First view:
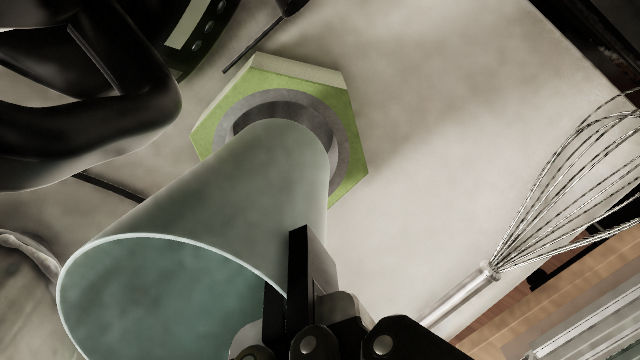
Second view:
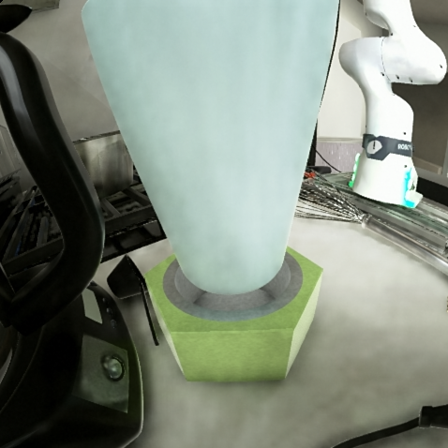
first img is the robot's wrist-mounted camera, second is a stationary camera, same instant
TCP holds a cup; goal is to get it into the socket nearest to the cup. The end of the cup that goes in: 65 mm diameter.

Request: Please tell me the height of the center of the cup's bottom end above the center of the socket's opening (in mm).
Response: 9.2 mm

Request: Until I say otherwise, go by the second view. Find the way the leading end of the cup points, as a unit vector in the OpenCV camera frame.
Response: [0.04, 0.69, 0.72]

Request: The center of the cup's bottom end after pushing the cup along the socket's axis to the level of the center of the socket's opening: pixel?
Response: (232, 270)

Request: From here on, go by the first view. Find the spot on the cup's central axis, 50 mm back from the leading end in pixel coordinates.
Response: (256, 209)

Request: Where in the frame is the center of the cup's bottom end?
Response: (281, 162)

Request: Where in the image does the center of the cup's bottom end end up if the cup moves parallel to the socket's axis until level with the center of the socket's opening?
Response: (282, 155)

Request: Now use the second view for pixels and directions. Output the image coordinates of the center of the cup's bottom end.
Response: (232, 257)

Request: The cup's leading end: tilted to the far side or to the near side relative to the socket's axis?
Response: Far side

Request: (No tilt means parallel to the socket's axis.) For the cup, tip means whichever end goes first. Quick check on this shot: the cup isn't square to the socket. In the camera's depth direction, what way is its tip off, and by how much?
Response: Away from the camera, 12°

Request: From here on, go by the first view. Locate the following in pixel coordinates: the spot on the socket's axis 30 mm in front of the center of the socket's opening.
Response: (280, 178)

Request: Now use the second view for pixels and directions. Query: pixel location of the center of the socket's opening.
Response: (232, 270)

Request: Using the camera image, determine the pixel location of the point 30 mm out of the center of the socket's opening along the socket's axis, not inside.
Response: (229, 223)

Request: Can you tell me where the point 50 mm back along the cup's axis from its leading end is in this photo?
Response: (224, 176)

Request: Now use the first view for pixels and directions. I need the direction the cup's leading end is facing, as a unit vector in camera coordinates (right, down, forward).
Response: [0.16, -0.49, 0.85]

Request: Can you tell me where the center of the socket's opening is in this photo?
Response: (281, 155)
